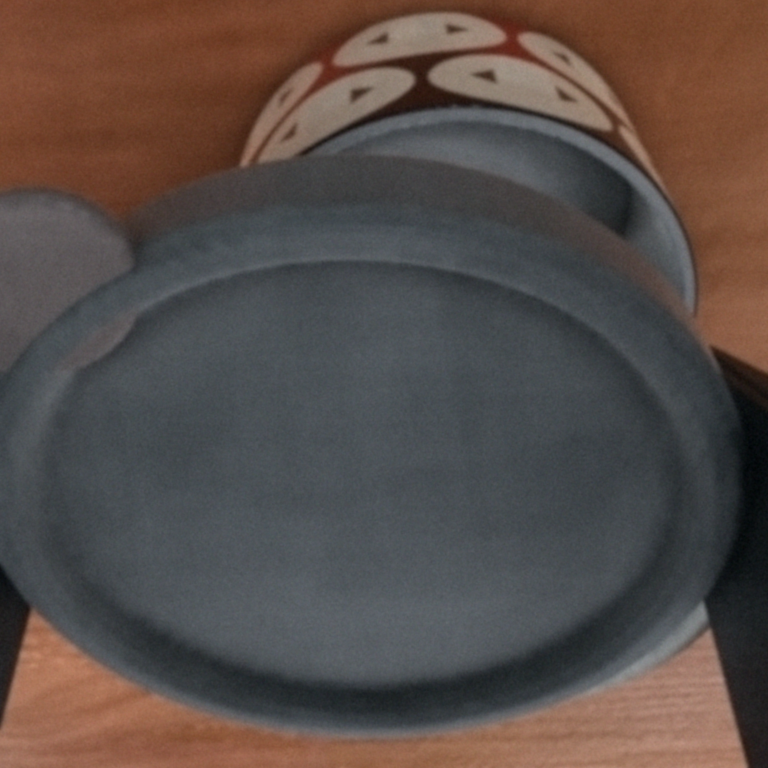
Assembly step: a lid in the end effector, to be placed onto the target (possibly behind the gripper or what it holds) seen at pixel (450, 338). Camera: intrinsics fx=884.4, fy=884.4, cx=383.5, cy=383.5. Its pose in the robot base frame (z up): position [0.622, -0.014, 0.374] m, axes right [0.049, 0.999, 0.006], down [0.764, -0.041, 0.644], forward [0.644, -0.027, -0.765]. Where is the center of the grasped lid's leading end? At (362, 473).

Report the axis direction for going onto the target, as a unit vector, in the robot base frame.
[0.00, 0.00, -1.00]
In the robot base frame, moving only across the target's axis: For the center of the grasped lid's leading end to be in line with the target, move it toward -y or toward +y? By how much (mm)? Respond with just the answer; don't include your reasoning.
10.5 mm +y
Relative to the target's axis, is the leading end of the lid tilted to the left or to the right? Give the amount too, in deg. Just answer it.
1 deg right
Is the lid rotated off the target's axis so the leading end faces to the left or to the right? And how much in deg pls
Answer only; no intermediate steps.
1 deg right
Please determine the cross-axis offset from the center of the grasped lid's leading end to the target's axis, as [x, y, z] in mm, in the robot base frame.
[8.4, 10.5, 0.0]
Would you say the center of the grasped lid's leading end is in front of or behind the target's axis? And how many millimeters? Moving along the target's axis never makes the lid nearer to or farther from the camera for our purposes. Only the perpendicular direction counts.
8.5 mm in front
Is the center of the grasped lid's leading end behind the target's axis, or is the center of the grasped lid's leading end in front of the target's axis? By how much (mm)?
8.5 mm in front
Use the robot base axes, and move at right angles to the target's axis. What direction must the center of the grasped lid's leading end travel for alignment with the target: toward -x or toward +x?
+x
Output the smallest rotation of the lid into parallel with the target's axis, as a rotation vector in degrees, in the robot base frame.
[-1, 0, 0]
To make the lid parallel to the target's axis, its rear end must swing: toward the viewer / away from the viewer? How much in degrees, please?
0 deg
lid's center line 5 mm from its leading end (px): (361, 512)
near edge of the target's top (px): (448, 102)
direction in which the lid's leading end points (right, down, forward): [0.01, -0.64, 0.77]
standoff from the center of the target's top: 31.7 mm
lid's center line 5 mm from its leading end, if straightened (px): (361, 512)
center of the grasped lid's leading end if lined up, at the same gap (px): (470, 526)
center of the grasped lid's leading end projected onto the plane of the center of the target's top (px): (365, 288)
